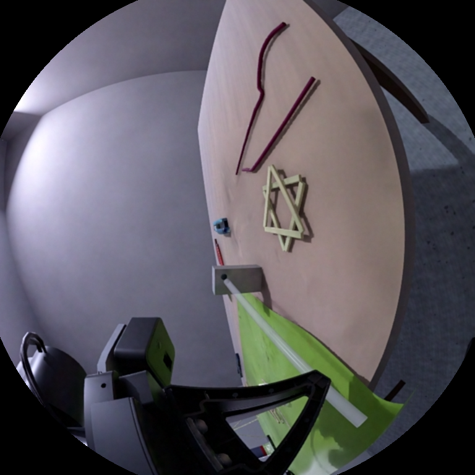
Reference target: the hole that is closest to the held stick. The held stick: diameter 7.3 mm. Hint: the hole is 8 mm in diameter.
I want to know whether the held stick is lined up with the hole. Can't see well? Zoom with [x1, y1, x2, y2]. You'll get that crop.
[170, 240, 270, 340]
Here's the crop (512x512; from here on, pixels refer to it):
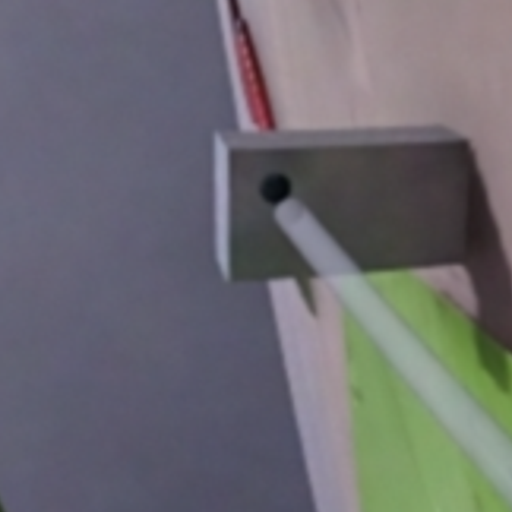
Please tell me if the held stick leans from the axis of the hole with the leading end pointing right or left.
left
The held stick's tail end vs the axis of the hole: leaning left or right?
right
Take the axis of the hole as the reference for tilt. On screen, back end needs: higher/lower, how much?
Higher, 8.8°
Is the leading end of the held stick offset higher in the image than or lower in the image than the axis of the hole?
lower
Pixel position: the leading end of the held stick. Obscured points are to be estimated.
(290, 212)
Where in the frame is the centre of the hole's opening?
(275, 188)
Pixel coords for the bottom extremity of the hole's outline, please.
(275, 204)
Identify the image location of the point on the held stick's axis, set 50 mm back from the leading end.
(374, 315)
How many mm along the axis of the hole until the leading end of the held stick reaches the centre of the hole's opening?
3.4 mm
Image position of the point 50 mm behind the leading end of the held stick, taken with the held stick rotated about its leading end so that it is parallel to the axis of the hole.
(344, 284)
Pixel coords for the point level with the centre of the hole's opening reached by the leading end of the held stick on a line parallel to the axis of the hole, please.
(287, 208)
